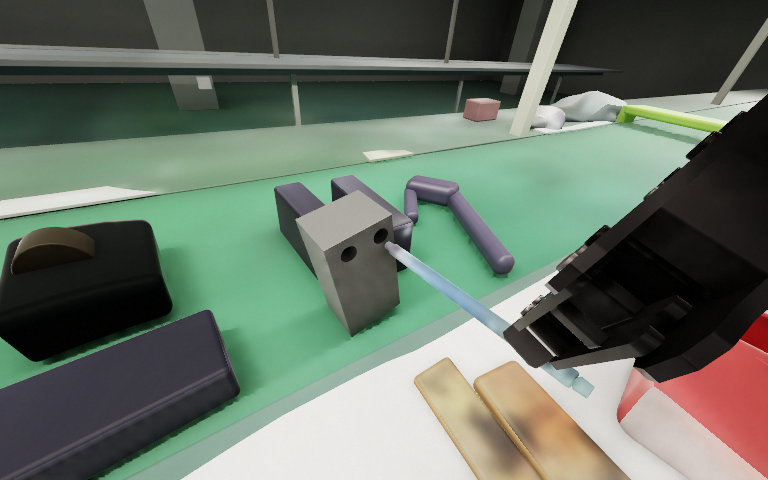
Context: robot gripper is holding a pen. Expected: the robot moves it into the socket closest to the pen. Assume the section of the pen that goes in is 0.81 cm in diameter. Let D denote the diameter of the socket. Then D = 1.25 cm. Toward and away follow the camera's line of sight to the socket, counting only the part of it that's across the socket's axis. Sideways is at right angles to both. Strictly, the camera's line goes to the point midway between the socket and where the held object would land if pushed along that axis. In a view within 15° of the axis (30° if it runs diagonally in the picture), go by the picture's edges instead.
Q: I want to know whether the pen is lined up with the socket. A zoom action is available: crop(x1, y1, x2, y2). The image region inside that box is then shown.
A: crop(330, 190, 430, 290)
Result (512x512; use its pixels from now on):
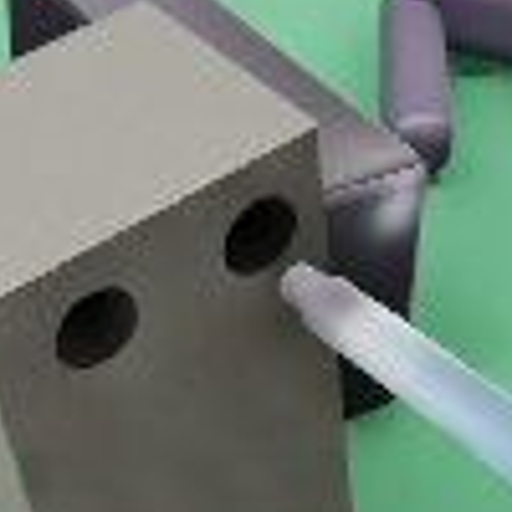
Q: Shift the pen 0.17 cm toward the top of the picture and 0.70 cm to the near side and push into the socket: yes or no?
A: No. Tilt the pen's rear end 3° toward the bottom of the picture and 5° to the far side, pivoting on its leading end. Then make that move, and slide it straight in.
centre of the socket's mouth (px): (260, 236)
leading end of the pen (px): (296, 282)
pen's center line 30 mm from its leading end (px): (441, 387)
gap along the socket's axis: 0.44 cm
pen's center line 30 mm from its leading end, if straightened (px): (441, 404)
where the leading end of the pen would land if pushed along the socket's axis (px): (277, 266)
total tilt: 6°
